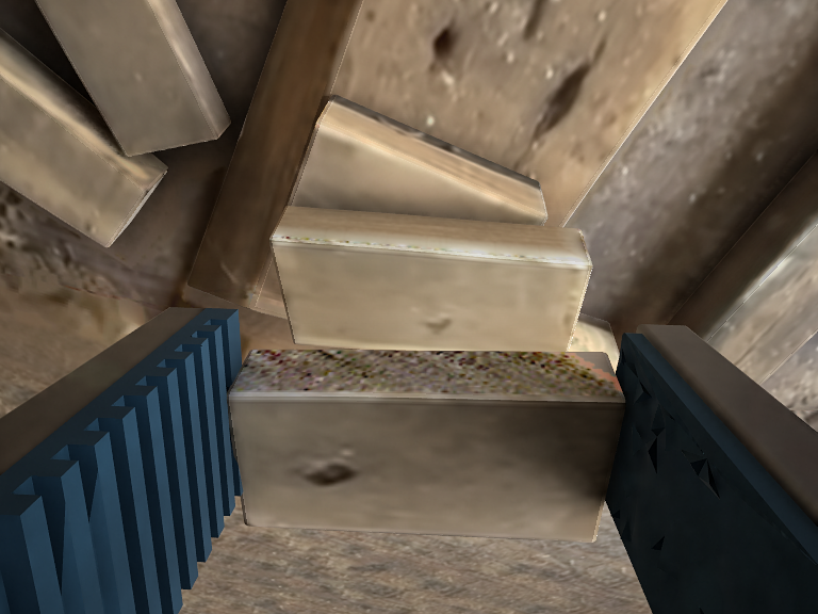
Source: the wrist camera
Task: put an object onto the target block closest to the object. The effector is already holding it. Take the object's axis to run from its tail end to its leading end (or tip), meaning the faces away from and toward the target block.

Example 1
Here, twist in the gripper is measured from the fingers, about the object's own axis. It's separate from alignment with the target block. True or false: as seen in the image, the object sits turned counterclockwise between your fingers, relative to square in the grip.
True

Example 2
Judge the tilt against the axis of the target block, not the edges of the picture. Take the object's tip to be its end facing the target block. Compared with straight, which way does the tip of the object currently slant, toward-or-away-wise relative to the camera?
Away from the camera

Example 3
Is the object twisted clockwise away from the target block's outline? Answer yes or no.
No

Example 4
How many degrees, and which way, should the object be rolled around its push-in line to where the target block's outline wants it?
3° clockwise.
